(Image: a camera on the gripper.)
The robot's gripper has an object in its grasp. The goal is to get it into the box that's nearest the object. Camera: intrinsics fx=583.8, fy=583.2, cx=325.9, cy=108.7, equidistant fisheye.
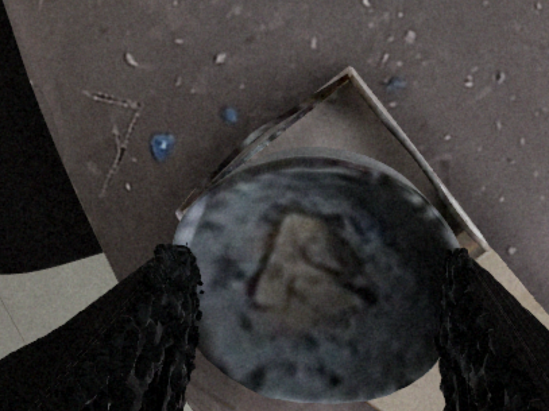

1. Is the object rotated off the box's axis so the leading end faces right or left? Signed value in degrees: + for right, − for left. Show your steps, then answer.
Leading end at (317, 265)
10 mm back along its center line: (314, 290)
If it were straight, that would be at (314, 289)
The difference has a component of 0.7 px right
At about 5.72 px/mm, that's 0.7 / 5.72 = 0.1 mm
Its tail end leans asin(0.1 / 10) = 1° that way, so its leading end points left
Answer: -1
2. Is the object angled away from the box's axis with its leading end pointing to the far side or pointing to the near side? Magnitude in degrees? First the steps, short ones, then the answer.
If it were straight, the object would be seen about 26° from end-on
It's seen about 27° from end-on
Its tail end leans 27 - 26 = 1° to the far side, so its leading end points to the near side
Answer: Near side, 1°
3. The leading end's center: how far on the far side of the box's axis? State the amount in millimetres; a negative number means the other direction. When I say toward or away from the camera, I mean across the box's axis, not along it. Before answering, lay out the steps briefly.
Leading end at (317, 265), box at (333, 237)
Gap along the axis ≈ 20.3 mm
Pushed straight in, it lands at (321, 225)
Its miss has a component of 10.7 px to the near side
Scale that way ≈ 4.09 px/mm
Offset = 10.7 / 4.09 = 2.6 mm
Answer: -2.6
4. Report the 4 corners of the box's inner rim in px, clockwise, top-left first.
(178, 214), (350, 78), (487, 253), (319, 365)
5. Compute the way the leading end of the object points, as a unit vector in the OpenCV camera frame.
[0.02, -0.20, 0.98]
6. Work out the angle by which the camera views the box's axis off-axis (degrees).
23°
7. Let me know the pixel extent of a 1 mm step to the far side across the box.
4.1
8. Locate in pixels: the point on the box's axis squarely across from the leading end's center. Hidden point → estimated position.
(331, 278)
